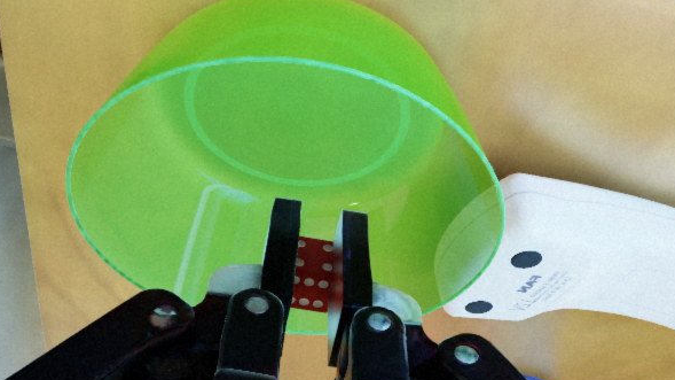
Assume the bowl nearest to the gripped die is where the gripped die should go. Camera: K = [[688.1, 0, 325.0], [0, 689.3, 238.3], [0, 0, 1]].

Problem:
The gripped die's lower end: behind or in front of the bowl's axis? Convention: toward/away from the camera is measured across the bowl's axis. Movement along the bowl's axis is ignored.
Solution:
behind
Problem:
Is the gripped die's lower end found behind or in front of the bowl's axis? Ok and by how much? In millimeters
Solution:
6 mm behind
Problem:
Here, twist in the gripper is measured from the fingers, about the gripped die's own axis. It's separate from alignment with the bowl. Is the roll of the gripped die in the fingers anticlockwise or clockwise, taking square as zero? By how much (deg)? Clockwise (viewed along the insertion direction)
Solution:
2° clockwise
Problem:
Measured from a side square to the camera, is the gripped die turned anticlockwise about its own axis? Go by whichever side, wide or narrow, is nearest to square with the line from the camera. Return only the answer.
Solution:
no
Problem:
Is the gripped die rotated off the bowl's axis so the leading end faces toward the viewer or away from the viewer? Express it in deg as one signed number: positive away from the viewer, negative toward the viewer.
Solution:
14
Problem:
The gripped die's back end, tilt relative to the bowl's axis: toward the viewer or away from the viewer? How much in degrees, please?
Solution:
14° toward
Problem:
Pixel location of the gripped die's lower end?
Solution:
(308, 255)
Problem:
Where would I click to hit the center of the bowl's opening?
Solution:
(285, 230)
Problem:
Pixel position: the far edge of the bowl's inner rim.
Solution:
(278, 330)
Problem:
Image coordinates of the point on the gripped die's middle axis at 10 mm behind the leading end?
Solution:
(307, 280)
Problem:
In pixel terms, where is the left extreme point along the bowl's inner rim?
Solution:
(70, 208)
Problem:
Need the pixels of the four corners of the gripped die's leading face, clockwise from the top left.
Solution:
(287, 232), (339, 241), (328, 278), (279, 270)
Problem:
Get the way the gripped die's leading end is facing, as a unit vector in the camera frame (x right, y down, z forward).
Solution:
[0.02, -0.65, 0.76]
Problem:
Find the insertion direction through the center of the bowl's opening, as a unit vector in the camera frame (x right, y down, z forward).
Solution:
[0.06, -0.81, 0.58]
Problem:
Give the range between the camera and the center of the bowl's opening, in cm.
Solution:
19.1 cm
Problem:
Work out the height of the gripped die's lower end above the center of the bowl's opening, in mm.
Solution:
3
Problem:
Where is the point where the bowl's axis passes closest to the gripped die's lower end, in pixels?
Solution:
(284, 240)
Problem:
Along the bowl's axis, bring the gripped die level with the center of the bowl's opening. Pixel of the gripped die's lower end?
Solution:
(309, 246)
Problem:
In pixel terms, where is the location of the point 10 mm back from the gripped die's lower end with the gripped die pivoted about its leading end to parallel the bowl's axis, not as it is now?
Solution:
(306, 286)
